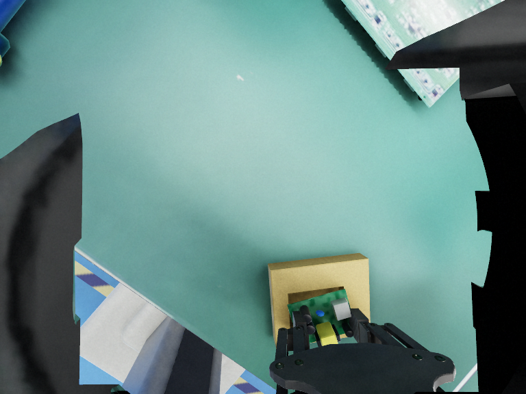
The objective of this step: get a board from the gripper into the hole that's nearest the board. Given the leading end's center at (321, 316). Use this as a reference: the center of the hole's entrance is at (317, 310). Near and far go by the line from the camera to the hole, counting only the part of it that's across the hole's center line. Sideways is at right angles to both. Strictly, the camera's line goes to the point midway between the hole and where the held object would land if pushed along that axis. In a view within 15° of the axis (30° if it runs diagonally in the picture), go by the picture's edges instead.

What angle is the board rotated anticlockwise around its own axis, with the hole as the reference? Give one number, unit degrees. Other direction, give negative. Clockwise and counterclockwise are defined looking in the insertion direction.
12.3
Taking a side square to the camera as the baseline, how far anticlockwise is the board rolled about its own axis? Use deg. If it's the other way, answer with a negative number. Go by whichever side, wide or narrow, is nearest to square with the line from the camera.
-5.8
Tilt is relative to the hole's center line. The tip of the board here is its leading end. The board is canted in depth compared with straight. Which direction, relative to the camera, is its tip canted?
Away from the camera
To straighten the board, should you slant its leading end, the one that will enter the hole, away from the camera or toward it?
toward
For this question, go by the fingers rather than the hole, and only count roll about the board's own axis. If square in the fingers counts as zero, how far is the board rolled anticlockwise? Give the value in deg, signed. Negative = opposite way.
13.5
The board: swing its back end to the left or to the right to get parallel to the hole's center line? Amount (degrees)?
5.6° right
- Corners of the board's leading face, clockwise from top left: (287, 304), (344, 288), (356, 329), (299, 345)
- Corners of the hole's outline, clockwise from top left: (287, 293), (343, 286), (345, 326), (290, 334)
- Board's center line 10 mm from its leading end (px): (324, 324)
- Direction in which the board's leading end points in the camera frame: [0.01, -0.08, 1.00]
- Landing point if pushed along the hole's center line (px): (317, 310)
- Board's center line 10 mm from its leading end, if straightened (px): (326, 324)
